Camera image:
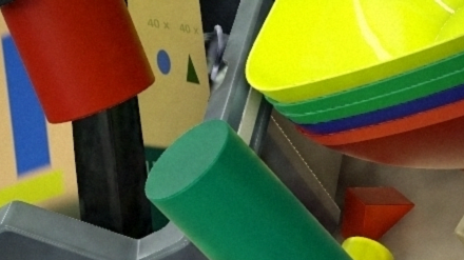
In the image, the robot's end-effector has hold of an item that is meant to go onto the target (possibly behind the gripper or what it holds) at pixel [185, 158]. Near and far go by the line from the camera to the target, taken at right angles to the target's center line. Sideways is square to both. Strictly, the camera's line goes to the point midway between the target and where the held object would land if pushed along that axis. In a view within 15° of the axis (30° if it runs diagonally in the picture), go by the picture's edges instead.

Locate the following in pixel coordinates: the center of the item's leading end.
(102, 101)
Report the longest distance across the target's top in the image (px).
109 px
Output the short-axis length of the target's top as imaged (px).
44 px
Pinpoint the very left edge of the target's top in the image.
(146, 197)
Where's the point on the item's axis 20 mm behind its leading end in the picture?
(72, 27)
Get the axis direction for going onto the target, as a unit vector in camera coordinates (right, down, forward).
[0.63, 0.65, 0.43]
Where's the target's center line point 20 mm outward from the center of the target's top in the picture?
(136, 108)
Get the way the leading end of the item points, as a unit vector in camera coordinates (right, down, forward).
[0.35, 0.90, 0.25]
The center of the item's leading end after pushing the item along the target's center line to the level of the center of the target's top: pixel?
(176, 176)
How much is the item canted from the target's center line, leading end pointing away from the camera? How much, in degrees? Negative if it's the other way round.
-10
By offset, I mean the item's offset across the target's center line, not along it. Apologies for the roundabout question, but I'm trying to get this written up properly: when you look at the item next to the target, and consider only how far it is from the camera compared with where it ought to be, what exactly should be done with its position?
Move it farther from the camera
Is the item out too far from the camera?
No
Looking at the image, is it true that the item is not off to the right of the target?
Yes
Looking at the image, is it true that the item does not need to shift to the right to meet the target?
No
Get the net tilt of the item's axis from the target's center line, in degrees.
24°
